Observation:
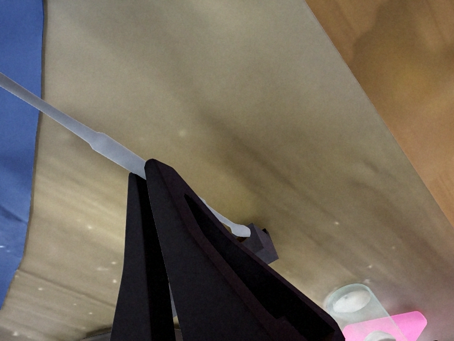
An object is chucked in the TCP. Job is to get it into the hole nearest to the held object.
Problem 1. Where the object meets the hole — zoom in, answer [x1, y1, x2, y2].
[200, 190, 300, 290]
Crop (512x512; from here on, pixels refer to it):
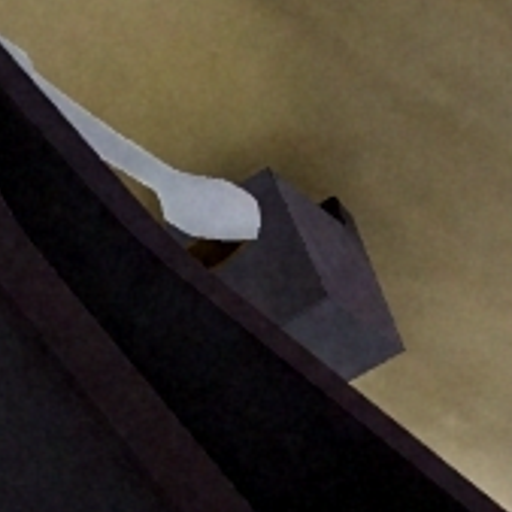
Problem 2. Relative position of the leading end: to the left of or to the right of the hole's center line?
right
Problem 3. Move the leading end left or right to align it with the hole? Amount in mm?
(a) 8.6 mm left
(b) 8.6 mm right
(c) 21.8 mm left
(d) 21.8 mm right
a
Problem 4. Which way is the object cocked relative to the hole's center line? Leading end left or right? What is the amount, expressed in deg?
0.2° right
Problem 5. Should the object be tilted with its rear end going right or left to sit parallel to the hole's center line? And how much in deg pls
0.2° right
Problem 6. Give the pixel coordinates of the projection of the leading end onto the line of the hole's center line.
(178, 231)
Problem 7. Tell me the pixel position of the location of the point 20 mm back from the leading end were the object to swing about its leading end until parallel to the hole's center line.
(170, 178)
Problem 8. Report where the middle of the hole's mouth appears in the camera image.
(209, 251)
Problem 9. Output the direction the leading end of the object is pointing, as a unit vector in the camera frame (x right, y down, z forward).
[0.45, 0.41, 0.80]
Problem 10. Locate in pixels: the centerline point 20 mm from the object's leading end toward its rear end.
(169, 182)
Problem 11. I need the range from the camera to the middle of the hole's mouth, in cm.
19.4 cm
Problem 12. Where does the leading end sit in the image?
(255, 237)
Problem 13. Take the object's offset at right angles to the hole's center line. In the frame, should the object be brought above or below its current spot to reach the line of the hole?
Above
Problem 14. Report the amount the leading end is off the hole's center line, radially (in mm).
8.7
